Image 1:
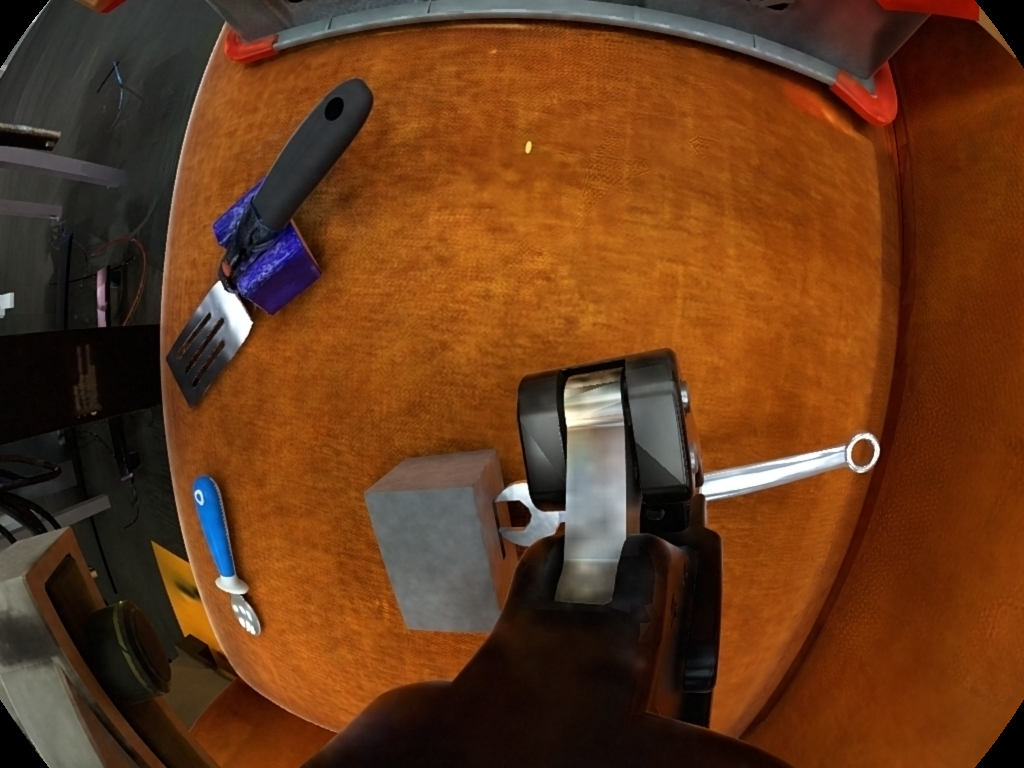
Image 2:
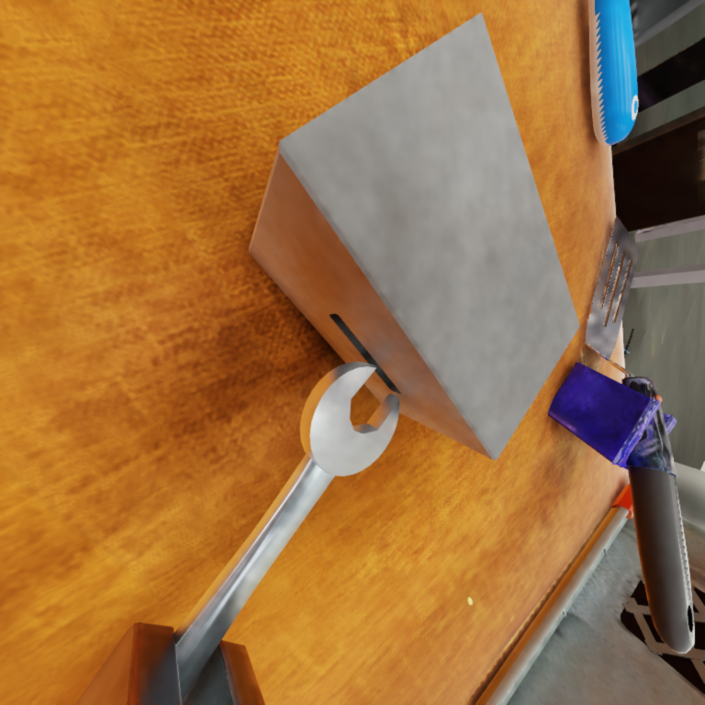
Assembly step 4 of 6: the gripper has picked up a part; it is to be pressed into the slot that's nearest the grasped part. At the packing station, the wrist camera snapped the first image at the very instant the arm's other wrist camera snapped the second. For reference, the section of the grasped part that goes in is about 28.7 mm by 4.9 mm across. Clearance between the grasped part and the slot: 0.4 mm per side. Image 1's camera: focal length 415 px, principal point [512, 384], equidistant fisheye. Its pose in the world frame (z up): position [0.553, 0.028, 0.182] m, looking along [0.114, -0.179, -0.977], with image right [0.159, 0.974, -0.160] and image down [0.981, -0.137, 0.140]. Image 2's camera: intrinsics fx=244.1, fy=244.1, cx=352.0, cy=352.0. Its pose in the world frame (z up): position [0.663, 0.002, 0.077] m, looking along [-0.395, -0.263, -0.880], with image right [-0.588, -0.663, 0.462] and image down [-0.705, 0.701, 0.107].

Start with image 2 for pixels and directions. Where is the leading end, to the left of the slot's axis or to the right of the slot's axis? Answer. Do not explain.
Right
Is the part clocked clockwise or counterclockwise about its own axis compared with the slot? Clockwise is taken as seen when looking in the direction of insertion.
Clockwise
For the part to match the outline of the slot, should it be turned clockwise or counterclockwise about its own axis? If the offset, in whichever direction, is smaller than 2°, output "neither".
Counterclockwise
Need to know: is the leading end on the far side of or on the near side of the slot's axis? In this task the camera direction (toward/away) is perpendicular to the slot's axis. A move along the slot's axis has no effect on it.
Far side
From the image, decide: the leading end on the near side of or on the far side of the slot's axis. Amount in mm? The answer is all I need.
Far side, 2.6 mm
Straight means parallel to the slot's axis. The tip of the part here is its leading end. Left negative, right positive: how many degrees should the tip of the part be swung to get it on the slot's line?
5°
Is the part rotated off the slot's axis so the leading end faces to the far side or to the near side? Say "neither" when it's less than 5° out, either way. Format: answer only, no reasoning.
neither
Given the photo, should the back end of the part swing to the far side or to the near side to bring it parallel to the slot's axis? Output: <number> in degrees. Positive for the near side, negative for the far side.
-2
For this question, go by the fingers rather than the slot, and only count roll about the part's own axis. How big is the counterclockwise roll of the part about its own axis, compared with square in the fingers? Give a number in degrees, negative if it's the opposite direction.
-8
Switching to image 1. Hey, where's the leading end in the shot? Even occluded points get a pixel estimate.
[497, 516]
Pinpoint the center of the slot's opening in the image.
[499, 530]
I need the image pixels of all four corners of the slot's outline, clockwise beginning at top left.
[494, 497], [505, 555], [503, 561], [491, 502]
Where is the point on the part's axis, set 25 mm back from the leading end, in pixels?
[554, 510]
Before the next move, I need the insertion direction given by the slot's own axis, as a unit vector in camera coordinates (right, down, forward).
[-0.97, 0.14, 0.18]
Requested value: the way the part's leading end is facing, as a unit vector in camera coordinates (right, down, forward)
[-0.95, 0.18, 0.26]
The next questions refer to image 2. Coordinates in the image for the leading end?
[383, 378]
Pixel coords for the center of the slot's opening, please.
[367, 356]
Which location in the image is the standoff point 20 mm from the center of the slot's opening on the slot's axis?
[314, 414]
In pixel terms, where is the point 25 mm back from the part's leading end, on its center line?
[326, 458]
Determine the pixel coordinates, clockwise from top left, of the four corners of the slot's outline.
[328, 314], [337, 313], [402, 394], [390, 390]
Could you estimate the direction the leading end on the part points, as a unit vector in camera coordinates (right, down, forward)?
[0.59, -0.74, 0.31]
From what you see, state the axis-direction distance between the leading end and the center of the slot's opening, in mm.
0.7 mm
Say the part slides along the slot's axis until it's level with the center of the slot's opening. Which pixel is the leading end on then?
[385, 376]
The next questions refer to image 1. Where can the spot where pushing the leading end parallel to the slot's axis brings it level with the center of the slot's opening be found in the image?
[495, 516]
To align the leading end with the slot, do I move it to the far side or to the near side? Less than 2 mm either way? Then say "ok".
Far side
